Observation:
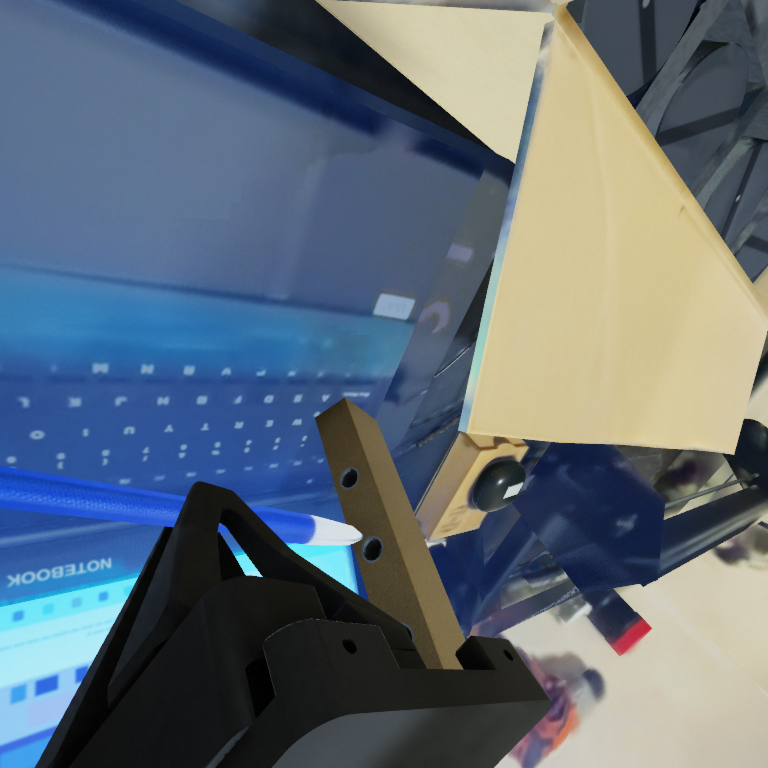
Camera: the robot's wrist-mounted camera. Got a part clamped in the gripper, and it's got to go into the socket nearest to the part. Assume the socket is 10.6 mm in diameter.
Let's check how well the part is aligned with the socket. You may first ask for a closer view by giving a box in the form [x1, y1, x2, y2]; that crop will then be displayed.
[290, 460, 400, 570]
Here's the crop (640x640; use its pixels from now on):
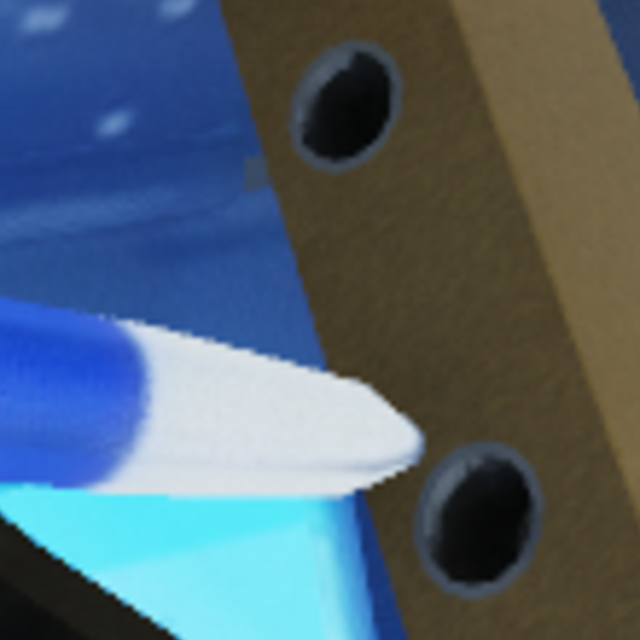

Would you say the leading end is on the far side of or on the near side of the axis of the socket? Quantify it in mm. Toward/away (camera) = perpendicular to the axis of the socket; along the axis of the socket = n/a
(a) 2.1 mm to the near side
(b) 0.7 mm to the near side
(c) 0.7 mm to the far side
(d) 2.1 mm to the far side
a

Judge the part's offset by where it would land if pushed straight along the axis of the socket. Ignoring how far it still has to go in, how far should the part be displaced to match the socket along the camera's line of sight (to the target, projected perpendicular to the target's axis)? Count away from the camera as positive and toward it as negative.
+2.1 mm

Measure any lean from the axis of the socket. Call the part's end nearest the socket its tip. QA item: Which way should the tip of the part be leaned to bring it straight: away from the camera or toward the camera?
The tip should be leaned 4.5° away from the camera.

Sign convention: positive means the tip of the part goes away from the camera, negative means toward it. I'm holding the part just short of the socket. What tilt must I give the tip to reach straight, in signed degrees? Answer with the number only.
4.5

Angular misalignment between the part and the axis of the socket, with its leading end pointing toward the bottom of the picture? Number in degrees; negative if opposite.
-7.2

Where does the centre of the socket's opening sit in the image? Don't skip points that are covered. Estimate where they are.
[478, 518]

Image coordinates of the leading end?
[409, 446]

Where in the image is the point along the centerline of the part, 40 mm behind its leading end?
[38, 395]

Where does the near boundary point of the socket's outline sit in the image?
[529, 537]

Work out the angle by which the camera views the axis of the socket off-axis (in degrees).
32.6°

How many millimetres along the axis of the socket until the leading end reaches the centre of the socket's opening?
16.0 mm

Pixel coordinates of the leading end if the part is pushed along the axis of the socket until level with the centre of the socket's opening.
[511, 483]
